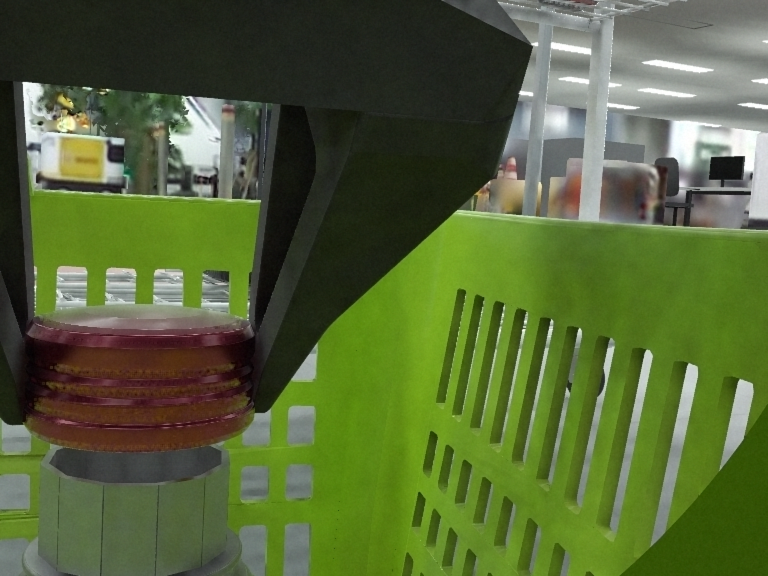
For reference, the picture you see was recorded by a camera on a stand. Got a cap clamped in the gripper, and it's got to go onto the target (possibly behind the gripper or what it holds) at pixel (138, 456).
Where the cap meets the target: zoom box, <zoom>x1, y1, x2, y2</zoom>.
<zoom>0, 180, 380, 560</zoom>
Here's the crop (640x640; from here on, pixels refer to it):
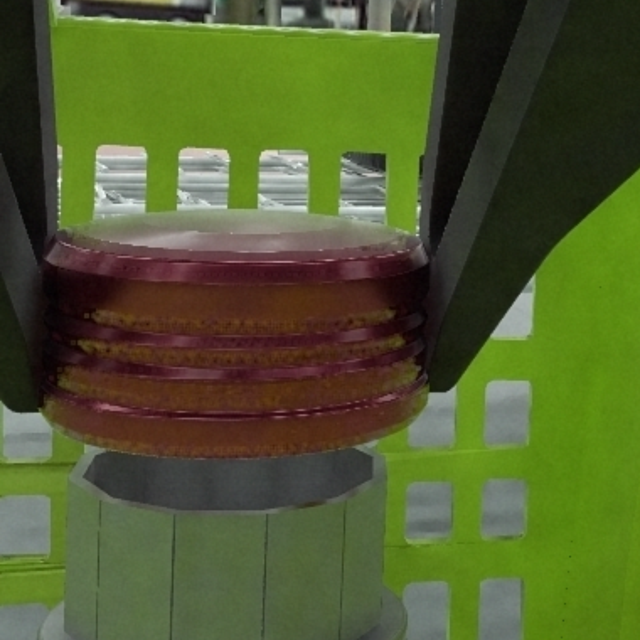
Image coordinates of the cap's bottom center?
[237, 411]
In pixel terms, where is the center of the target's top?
[233, 466]
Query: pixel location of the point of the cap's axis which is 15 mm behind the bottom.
[242, 269]
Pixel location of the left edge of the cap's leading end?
[38, 413]
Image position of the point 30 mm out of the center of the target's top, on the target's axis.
[242, 188]
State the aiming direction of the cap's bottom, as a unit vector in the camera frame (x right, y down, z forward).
[-0.06, 0.99, 0.10]
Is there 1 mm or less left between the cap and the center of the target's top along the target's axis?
No
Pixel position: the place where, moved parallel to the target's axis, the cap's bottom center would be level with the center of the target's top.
[235, 478]
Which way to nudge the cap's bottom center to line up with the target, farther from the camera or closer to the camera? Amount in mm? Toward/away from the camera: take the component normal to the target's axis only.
5 mm farther
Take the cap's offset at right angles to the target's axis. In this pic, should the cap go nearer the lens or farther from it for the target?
Farther
